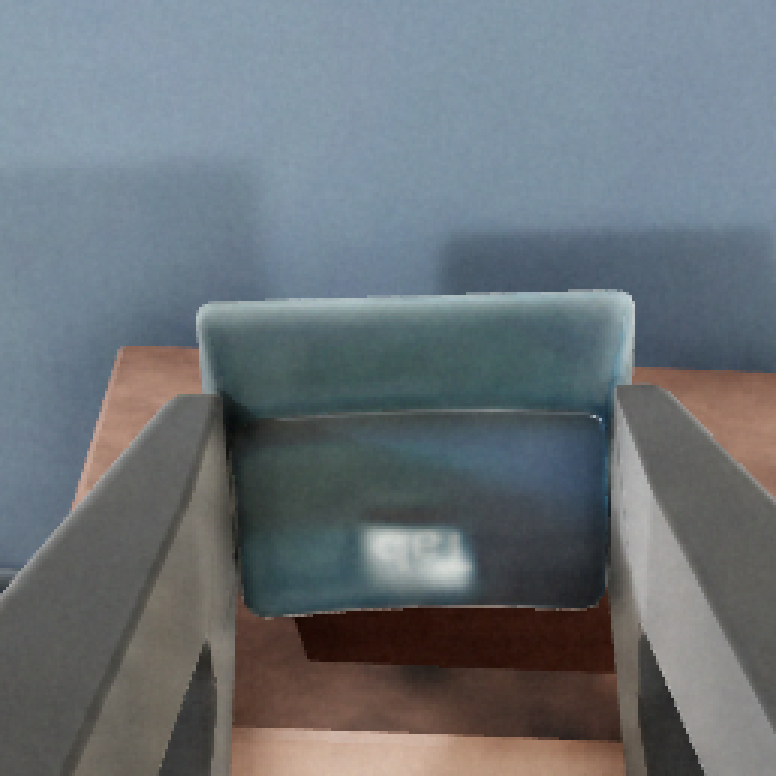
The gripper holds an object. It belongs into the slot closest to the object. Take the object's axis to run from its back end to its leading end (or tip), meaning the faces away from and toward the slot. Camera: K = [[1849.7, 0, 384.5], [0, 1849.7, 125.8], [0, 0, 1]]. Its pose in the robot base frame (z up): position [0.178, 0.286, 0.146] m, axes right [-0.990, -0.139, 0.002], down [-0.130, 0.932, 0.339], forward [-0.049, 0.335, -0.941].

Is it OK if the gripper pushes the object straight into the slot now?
No. Swing the object's back end 4.4° right and 3.2° to the far side, pivoting on its leading end. Shift the object 4.8 mm right and 3.6 mm to the far side. Then guide it straight in.
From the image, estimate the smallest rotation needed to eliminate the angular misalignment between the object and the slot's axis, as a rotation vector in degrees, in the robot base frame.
[3, 0, -5]
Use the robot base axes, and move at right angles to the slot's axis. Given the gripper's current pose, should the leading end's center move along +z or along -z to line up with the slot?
-z
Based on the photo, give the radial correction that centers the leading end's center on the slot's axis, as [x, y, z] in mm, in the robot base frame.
[-5.1, -0.5, -3.2]
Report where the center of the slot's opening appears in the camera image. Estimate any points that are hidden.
(493, 611)
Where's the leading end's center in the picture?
(422, 573)
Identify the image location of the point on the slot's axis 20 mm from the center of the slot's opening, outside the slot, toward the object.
(514, 343)
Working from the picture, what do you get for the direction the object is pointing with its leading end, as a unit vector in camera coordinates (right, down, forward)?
[0.03, 0.92, 0.38]
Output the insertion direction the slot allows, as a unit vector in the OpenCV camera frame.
[-0.05, 0.94, 0.34]
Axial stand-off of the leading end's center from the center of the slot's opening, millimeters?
4.9 mm
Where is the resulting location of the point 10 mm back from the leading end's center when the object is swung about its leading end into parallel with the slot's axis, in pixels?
(431, 436)
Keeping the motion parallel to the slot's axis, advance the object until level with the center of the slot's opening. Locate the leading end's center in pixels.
(418, 637)
